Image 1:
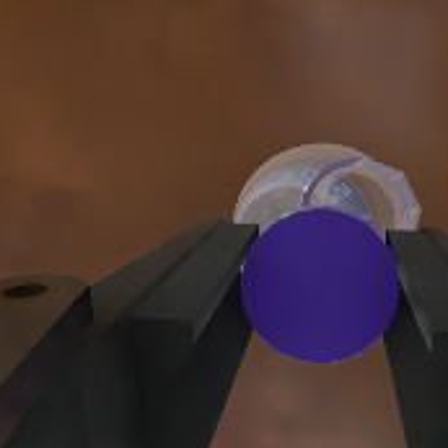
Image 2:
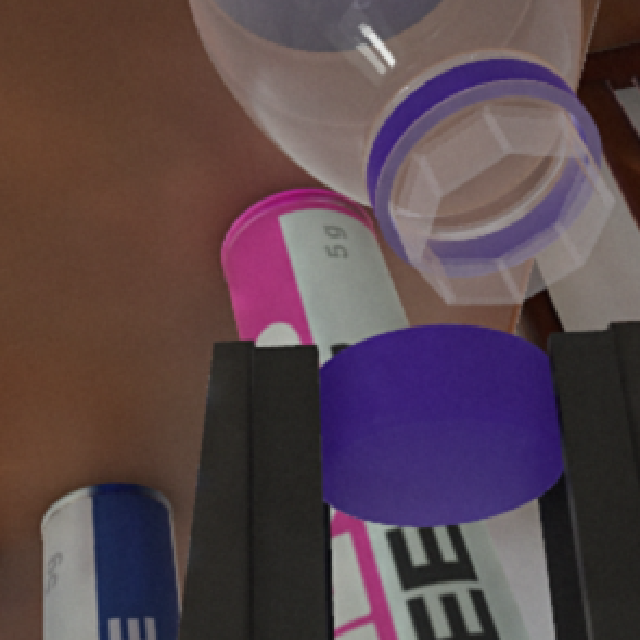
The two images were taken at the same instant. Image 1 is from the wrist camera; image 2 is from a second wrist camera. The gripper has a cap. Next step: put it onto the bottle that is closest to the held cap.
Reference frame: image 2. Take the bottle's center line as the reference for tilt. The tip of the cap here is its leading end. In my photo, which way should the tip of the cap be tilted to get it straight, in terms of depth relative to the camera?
Away from the camera
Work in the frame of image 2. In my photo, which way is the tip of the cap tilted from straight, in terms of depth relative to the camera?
Toward the camera
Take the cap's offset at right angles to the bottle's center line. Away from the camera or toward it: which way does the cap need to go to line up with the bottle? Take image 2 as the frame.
toward
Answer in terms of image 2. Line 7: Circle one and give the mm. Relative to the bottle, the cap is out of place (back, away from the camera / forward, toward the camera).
Back, away from the camera, 11 mm
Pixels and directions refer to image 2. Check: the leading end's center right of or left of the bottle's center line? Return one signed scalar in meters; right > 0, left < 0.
-0.018
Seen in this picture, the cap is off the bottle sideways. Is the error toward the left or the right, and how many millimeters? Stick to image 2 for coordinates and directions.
Toward the left, 18 mm
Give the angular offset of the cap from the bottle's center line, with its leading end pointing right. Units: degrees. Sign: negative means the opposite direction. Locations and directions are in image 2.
13.5
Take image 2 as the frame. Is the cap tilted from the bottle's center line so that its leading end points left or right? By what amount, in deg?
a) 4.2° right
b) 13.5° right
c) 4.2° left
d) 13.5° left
b
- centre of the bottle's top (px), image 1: (369, 213)
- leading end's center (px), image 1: (320, 279)
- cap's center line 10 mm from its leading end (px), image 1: (319, 287)
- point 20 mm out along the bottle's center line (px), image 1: (396, 204)
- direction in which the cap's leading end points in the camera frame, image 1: [0.02, -0.18, 0.98]
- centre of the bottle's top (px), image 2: (514, 231)
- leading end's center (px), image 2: (432, 396)
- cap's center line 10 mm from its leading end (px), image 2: (438, 465)
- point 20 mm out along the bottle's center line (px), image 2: (574, 344)
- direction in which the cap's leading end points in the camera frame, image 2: [-0.07, -0.83, 0.55]
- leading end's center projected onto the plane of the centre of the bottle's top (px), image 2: (410, 339)
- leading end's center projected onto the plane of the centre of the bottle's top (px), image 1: (312, 277)
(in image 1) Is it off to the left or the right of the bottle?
left
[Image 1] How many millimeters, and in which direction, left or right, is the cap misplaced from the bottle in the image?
14 mm, left
